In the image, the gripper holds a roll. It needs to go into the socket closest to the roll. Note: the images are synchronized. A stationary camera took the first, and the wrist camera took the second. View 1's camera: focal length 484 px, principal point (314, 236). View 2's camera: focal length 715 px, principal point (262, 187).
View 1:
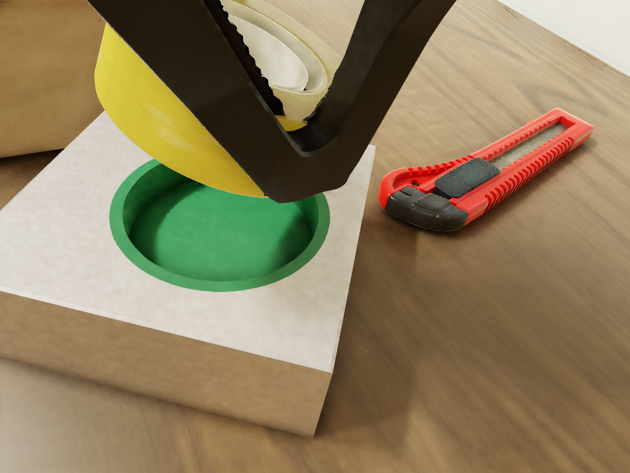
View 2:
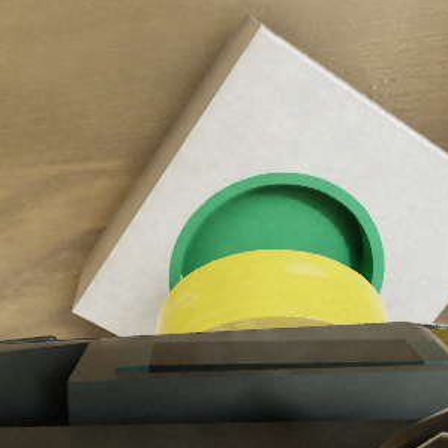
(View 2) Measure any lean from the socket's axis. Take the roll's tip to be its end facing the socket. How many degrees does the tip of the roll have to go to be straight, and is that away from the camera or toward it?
18°, away from the camera
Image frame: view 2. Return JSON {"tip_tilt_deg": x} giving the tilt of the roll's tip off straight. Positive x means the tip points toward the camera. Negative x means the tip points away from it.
{"tip_tilt_deg": 18}
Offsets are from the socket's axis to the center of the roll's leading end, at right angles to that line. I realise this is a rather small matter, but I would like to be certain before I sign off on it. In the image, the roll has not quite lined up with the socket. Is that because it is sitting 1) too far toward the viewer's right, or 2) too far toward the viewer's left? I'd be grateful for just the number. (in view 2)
2
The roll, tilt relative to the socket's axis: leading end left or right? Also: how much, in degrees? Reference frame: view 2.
Right, 11°
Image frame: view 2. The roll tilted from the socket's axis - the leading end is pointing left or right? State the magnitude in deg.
Right, 11°
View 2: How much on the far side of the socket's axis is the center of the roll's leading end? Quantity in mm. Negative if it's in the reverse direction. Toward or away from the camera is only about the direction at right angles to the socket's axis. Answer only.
-4.1
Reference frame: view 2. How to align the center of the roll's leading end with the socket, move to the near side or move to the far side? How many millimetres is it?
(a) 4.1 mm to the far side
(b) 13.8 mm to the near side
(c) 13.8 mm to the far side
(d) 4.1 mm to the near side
a
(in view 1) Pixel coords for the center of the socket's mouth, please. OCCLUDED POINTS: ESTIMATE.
(223, 206)
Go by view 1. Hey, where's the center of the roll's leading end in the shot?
(220, 114)
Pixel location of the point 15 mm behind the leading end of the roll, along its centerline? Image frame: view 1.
(246, 57)
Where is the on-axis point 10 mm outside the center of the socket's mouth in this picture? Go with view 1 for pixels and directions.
(223, 179)
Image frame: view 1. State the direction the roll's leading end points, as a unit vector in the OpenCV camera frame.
[-0.47, 0.66, 0.58]
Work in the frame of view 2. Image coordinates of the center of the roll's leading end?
(272, 330)
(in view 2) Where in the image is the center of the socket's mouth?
(278, 275)
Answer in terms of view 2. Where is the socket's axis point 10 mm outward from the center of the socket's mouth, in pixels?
(284, 291)
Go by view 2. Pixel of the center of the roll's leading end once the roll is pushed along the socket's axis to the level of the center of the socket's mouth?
(255, 268)
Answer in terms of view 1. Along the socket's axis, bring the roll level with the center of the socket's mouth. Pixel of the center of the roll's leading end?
(221, 223)
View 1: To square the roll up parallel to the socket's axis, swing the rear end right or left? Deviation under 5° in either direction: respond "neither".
Left
